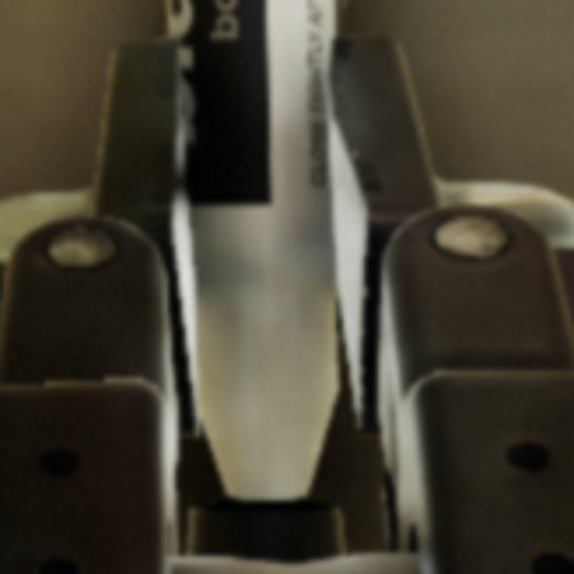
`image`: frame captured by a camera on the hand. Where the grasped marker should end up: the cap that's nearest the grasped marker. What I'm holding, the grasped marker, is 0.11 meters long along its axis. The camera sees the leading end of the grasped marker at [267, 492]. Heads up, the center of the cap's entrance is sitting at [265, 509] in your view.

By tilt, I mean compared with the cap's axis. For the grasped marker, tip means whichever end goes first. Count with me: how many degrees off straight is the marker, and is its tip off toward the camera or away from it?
7.7 degrees, away from the camera.
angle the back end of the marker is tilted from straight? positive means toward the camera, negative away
+7.7°
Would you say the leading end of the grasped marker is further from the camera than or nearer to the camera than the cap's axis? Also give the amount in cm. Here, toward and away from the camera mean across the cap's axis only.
Can't tell exactly from this view: probably between 0.70 cm nearer and 1.00 cm further. I'd look again from closer, or from another side.
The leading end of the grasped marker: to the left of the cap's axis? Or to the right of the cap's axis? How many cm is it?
Right, 0.02 cm
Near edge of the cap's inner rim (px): [265, 516]
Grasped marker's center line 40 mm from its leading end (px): [257, 86]
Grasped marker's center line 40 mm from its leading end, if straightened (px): [259, 91]
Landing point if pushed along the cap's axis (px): [267, 511]
